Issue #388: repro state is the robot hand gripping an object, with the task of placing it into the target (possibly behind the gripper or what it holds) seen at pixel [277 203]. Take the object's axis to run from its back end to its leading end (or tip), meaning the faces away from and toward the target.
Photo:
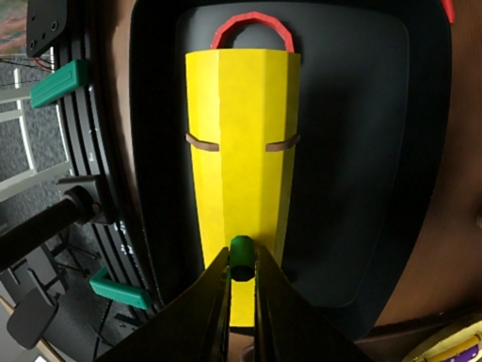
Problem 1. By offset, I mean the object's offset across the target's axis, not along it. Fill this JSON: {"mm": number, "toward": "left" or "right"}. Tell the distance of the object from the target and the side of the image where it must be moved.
{"mm": 15, "toward": "right"}

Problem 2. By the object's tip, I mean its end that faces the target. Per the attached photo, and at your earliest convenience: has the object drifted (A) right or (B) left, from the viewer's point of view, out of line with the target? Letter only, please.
B

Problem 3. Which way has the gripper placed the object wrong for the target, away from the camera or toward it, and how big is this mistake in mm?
Away from the camera, 4 mm.

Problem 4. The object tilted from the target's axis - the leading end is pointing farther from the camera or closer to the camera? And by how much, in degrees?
4° closer

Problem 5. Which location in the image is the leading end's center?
x=243, y=216

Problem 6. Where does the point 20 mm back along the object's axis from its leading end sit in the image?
x=242, y=244

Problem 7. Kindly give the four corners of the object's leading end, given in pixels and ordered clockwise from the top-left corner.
x=185, y=55, x=301, y=54, x=275, y=301, x=210, y=300

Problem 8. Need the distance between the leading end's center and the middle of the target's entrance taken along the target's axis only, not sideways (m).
0.018

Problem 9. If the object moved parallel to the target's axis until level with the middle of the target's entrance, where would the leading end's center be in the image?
x=250, y=201
